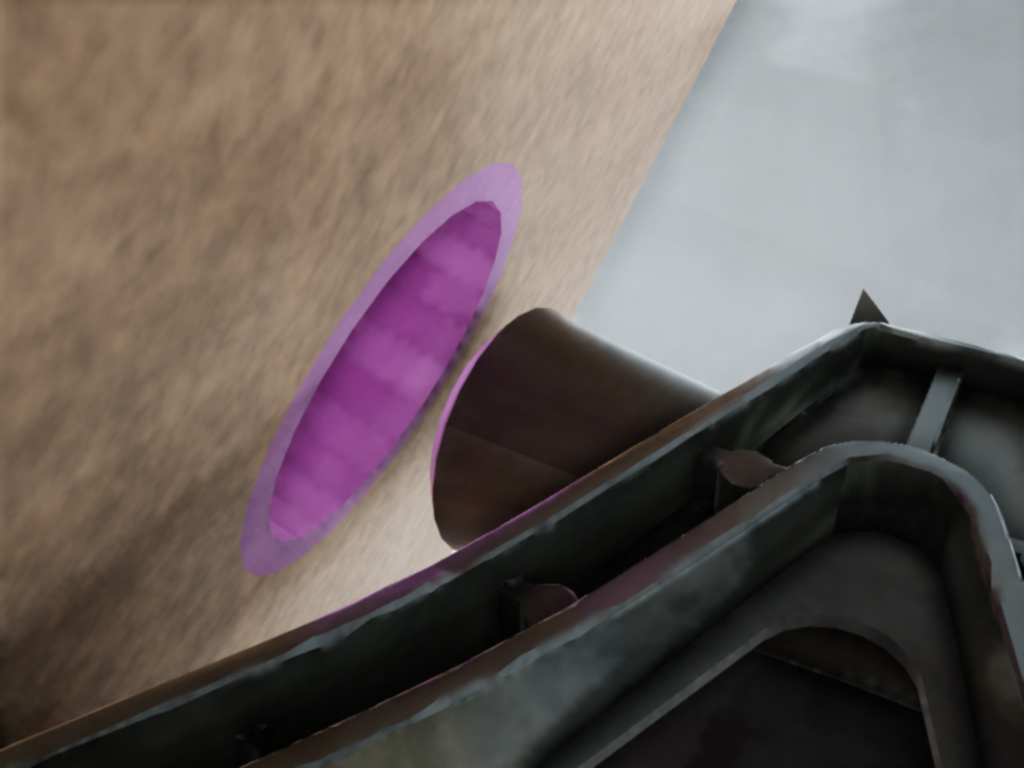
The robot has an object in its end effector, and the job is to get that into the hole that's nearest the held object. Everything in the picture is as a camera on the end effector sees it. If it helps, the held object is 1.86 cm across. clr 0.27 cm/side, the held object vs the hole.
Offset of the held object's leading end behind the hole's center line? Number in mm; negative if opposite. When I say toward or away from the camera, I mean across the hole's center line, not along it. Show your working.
Leading end at x=485, y=421, hole at x=392, y=373
Gap along the axis ≈ 3.9 mm
Pushed straight in, it lands at x=441, y=393
Its miss has a component of 50.9 px away from the viewer
Scale that way ≈ 3.33 px/mm
Offset = 50.9 / 3.33 = 15.3 mm
Answer: 15.3
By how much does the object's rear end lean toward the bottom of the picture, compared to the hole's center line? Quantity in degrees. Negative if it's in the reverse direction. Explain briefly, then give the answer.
Leading end at x=485, y=421
10 mm back along its center line: x=605, y=470
If it were straight, that would be at x=602, y=495
The difference has a component of 22.3 px toward the top of the picture
At about 14.24 px/mm, that's 22.3 / 14.24 = 1.6 mm
Its rear end leans asin(1.6 / 10) = 9° that way, so its leading end points toward the bottom of the picture
Answer: -9
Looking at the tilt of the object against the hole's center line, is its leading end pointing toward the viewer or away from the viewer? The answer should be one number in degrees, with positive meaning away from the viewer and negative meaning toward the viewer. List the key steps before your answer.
If it were straight, the object would be seen about 81° from end-on
It's seen about 63° from end-on
Its rear end leans 81 - 63 = 18° toward the viewer, so its leading end points away from the viewer
Answer: 18
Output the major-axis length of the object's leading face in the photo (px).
239 px
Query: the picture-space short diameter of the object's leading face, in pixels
108 px
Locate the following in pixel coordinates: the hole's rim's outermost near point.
x=343, y=343
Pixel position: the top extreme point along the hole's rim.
x=499, y=208
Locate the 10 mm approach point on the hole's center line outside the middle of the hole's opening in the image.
x=530, y=461
